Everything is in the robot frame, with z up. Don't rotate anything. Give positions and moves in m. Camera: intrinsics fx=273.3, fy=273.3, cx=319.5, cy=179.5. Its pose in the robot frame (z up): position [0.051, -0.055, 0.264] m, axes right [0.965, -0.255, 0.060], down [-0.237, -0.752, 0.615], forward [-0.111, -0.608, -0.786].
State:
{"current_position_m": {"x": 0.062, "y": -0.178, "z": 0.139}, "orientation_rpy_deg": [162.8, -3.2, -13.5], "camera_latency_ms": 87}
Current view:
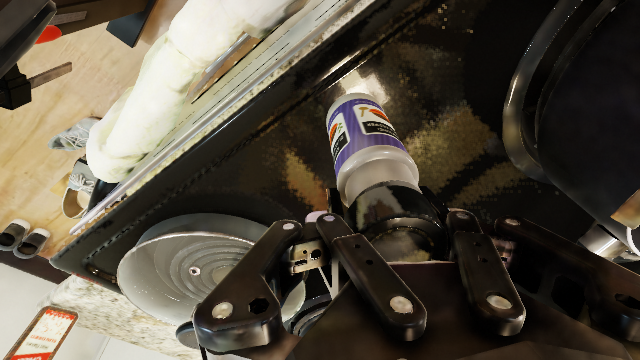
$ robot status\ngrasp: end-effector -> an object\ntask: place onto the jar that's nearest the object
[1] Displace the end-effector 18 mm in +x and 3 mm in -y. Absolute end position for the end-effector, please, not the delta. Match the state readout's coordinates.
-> {"x": 0.080, "y": -0.181, "z": 0.139}

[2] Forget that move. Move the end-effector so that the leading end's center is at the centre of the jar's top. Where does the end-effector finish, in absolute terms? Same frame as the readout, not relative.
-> {"x": 0.064, "y": -0.176, "z": 0.133}
